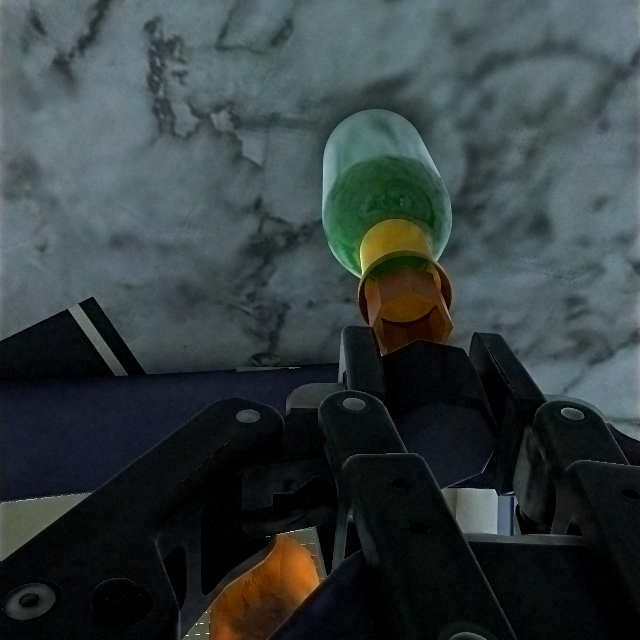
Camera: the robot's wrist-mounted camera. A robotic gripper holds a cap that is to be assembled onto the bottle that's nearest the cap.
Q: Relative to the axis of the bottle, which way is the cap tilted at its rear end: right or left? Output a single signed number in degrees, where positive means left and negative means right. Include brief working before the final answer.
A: Leading end at [421, 384]
20 mm back along its center line: [435, 442]
If it were straight, that would be at [433, 437]
The difference has a component of 1.3 px right
At about 4.9 px/mm, that's 1.3 / 4.9 = 0.3 mm
Its rear end leans asin(0.3 / 20) = 1° that way, so its leading end points left
=> -1
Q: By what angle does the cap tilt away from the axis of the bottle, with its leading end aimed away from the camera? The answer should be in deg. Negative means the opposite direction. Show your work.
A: Leading end at [421, 384]
20 mm back along its center line: [435, 442]
If it were straight, that would be at [433, 437]
The difference has a component of 5.7 px farther from the camera
At about 3.91 px/mm, that's 5.7 / 3.91 = 1.5 mm
Its rear end leans asin(1.5 / 20) = 4° that way, so its leading end points closer to the camera
=> -4
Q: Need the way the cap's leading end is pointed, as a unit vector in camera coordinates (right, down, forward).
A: [-0.02, -0.52, 0.85]
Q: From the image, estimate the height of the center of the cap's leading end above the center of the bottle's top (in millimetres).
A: 28.3
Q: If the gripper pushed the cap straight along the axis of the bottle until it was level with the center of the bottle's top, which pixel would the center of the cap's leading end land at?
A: [409, 326]
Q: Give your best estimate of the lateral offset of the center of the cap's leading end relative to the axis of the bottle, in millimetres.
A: 1.2
